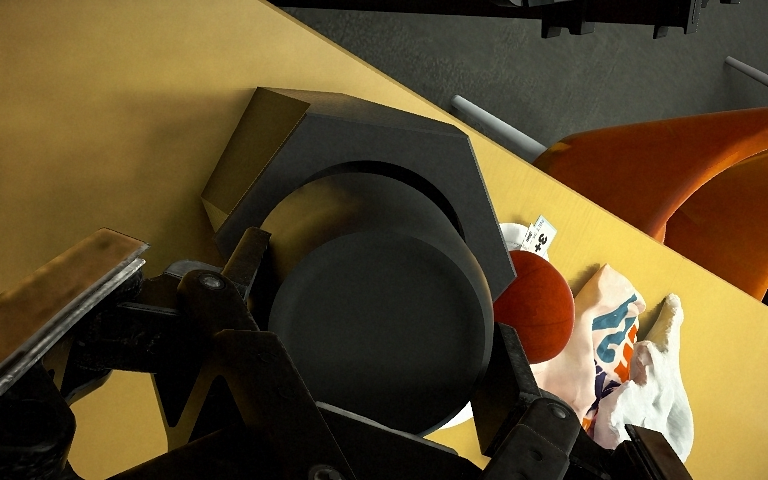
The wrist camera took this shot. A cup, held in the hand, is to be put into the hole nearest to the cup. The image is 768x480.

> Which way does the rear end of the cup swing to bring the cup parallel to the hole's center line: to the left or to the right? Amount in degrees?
left, 3°
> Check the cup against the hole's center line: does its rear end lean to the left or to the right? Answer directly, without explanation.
right
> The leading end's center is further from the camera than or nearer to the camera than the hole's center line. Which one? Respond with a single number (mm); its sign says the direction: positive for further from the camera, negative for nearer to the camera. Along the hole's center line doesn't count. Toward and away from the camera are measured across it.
-0.7
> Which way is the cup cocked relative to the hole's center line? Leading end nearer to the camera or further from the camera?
further
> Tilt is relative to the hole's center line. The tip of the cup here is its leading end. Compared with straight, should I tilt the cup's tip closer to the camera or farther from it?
Closer to the camera.
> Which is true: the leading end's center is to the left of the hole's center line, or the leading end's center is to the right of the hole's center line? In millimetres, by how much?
left, 3.9 mm
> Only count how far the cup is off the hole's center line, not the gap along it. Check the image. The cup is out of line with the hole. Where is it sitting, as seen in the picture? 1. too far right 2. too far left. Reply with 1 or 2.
2
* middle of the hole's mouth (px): (368, 258)
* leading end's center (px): (359, 282)
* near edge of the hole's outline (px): (362, 158)
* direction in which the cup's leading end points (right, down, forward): [-0.10, -0.12, 0.99]
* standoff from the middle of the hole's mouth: 28.1 mm
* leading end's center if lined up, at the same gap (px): (370, 284)
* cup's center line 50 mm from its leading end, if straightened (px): (362, 347)
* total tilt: 11°
